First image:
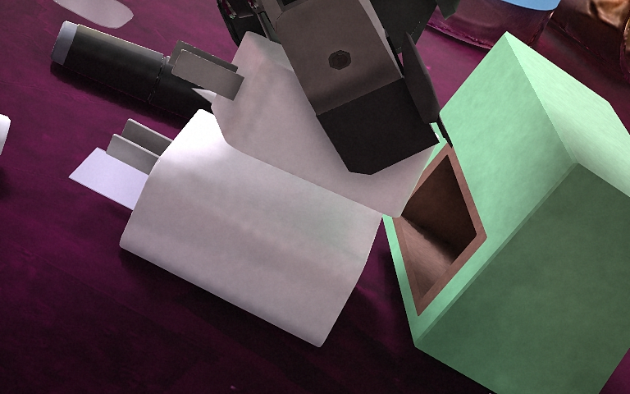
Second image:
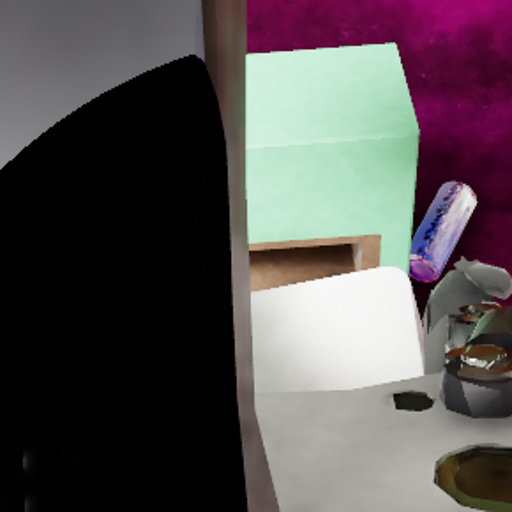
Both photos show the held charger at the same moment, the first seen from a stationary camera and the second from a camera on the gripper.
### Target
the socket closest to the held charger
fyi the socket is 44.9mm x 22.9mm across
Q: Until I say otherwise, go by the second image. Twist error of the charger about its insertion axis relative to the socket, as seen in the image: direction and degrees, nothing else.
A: counterclockwise 13°
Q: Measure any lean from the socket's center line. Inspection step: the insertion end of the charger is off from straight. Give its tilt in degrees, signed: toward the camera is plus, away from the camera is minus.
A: 8°
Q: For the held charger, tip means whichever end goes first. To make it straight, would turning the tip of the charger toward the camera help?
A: No
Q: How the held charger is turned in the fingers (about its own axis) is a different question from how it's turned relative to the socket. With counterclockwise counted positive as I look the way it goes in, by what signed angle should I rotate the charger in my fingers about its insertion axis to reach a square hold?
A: -11°
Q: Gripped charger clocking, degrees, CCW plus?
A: +11°
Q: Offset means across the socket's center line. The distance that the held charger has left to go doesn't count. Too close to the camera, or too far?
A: Too close.
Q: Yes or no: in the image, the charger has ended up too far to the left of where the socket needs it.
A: No
